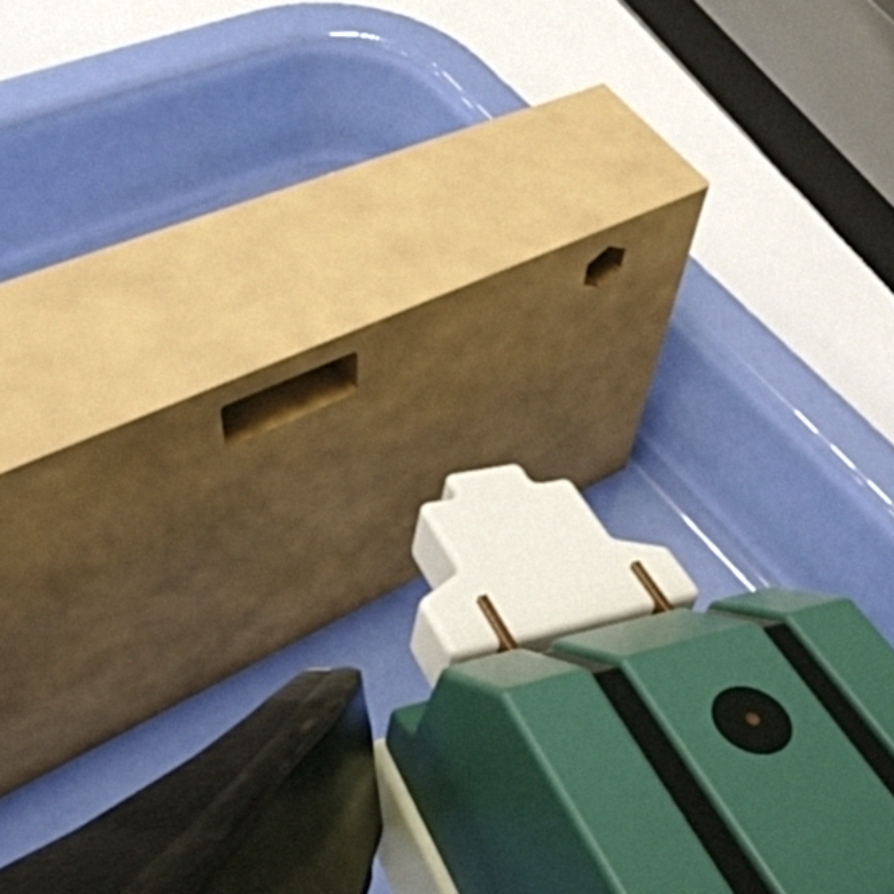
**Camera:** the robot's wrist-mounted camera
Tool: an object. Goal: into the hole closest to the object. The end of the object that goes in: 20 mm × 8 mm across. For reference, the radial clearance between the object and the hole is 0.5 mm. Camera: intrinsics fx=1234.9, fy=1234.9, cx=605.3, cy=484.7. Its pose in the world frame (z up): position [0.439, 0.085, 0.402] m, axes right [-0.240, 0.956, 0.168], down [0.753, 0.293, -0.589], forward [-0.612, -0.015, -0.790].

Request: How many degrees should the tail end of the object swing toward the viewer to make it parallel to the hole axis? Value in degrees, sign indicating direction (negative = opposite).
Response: -12.7
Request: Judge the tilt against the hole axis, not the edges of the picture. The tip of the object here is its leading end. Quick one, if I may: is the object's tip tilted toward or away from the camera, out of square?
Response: Away
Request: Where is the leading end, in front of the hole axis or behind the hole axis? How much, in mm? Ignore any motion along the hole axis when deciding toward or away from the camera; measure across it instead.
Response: in front, 12.0 mm
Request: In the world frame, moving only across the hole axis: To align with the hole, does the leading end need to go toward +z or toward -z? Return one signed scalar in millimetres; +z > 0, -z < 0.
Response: -15.5
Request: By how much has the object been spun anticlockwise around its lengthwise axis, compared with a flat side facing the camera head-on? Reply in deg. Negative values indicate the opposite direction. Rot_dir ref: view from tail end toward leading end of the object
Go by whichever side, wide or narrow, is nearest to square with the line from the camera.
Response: -33.9
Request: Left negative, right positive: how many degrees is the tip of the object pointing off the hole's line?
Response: 5.2°
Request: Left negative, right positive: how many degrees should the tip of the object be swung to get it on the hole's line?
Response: -5.2°
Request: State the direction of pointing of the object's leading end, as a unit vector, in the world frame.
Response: [-0.73, -0.66, -0.17]
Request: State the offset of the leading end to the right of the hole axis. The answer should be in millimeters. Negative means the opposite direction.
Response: +11.4
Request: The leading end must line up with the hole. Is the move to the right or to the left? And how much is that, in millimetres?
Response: left, 11.4 mm
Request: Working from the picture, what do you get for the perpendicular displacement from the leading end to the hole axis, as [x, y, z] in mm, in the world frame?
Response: [4.5, -3.6, -15.5]
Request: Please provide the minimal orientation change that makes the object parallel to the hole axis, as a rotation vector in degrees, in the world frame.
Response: [-8, 6, 10]
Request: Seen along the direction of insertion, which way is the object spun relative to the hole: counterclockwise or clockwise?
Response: It's spun clockwise.
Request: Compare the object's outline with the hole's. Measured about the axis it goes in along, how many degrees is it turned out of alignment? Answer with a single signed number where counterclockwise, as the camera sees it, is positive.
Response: -11.6 degrees
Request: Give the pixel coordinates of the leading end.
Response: (476, 491)
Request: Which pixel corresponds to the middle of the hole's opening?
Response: (292, 399)
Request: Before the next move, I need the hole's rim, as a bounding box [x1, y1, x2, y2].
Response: [220, 350, 357, 449]
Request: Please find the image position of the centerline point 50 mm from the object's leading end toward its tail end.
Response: (691, 823)
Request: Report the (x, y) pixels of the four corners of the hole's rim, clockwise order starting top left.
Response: (220, 407), (357, 350), (357, 391), (225, 449)
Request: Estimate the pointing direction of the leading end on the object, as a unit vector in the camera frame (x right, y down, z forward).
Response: [-0.48, -0.65, 0.59]
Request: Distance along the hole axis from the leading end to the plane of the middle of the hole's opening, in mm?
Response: 35.2 mm
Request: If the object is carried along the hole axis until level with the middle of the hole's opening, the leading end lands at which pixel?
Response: (327, 307)
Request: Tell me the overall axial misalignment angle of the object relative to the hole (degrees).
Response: 13.7°
